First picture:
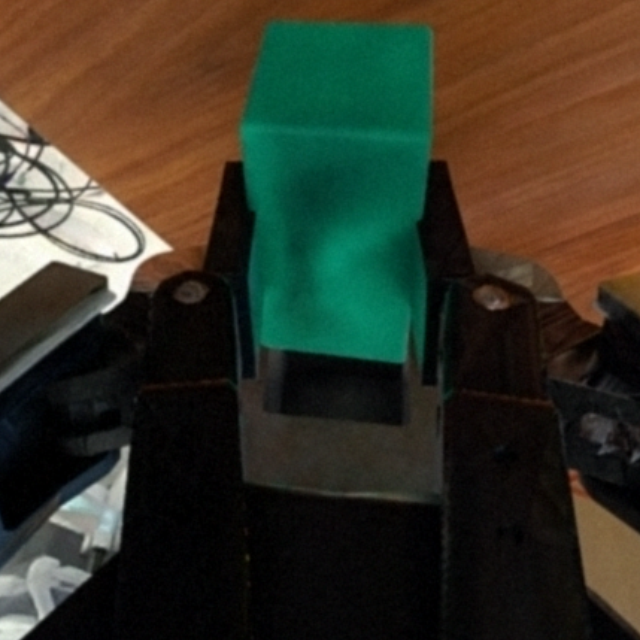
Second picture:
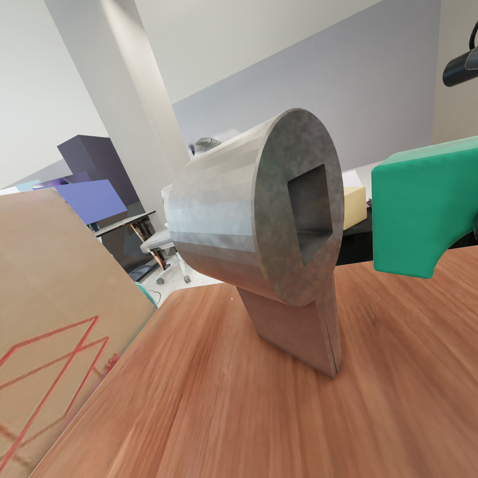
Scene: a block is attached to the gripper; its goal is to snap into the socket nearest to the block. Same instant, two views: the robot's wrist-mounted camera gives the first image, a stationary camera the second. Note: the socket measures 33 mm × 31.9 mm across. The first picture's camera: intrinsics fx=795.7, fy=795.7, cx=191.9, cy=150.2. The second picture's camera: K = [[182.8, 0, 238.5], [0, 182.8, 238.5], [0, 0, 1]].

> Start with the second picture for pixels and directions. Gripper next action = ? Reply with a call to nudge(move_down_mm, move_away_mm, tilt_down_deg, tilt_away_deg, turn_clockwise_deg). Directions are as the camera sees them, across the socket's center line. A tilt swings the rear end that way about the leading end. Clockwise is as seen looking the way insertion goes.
nudge(0.1, 0.1, -1, 1, -2)
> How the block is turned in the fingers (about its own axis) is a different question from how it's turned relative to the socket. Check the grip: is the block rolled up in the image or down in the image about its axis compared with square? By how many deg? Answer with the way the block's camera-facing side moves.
6° up
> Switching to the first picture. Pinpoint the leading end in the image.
[337, 297]
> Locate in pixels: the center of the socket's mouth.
[338, 353]
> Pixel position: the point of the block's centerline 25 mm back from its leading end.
[338, 217]
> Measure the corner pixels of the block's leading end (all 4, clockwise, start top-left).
[279, 238], [408, 249], [405, 366], [259, 348]
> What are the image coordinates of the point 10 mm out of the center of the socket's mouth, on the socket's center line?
[337, 328]
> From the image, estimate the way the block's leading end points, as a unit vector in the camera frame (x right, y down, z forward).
[0.11, 0.73, 0.67]
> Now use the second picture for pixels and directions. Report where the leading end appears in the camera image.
[382, 208]
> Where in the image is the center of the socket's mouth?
[314, 212]
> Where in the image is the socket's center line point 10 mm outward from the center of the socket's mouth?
[341, 211]
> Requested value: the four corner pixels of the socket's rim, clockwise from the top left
[286, 182], [324, 162], [333, 233], [303, 268]
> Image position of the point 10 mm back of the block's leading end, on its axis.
[427, 207]
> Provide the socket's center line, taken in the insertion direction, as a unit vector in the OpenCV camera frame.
[-0.69, -0.05, 0.72]
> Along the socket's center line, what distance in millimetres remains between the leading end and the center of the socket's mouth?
21.9 mm
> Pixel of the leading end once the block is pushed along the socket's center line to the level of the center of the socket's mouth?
[314, 212]
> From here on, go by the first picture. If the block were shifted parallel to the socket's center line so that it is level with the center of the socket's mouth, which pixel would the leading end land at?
[338, 354]
